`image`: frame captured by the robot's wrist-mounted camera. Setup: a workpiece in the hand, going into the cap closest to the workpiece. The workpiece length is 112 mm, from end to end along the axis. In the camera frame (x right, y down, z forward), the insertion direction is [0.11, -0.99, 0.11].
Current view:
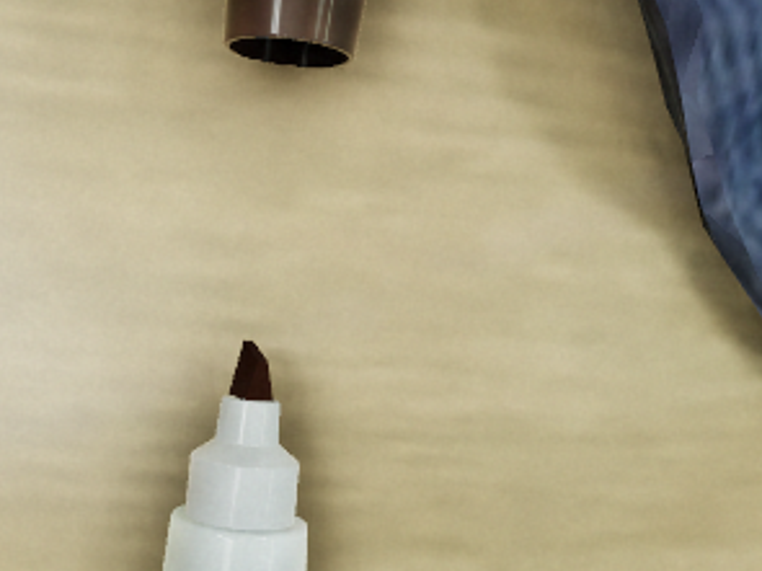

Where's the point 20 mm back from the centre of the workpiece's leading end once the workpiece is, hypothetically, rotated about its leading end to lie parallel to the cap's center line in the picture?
(236, 511)
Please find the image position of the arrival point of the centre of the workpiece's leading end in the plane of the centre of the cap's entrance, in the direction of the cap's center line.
(286, 56)
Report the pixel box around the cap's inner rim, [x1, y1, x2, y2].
[229, 37, 348, 66]
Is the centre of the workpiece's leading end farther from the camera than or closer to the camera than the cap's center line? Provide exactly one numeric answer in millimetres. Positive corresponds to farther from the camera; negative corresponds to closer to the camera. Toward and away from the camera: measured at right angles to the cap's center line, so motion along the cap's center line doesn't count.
2.0
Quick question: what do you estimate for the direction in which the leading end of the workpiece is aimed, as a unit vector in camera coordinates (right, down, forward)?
[0.10, -0.99, 0.12]
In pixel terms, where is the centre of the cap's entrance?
(288, 52)
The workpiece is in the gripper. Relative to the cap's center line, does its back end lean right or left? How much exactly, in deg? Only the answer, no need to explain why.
0°
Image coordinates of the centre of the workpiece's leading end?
(254, 341)
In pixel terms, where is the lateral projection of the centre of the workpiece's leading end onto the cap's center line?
(256, 343)
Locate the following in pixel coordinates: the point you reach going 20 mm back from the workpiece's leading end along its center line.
(238, 511)
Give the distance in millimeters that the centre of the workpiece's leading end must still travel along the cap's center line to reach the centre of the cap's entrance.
33.3 mm
